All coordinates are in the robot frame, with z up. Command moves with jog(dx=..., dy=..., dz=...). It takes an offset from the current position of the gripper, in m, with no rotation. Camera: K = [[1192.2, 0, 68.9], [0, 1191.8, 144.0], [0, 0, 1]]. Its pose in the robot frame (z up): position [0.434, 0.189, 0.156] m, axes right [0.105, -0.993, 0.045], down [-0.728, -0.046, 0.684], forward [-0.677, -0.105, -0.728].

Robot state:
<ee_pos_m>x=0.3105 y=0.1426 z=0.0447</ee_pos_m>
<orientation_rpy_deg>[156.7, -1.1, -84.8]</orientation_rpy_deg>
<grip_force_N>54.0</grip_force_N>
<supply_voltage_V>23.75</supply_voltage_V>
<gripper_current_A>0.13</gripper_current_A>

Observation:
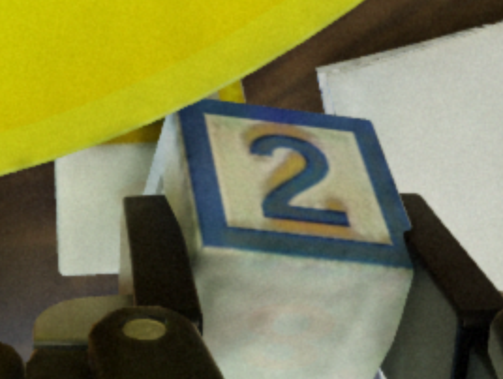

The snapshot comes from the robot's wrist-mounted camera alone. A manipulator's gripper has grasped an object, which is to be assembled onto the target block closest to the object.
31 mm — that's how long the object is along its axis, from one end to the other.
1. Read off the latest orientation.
[156.7, -1.1, -84.8]
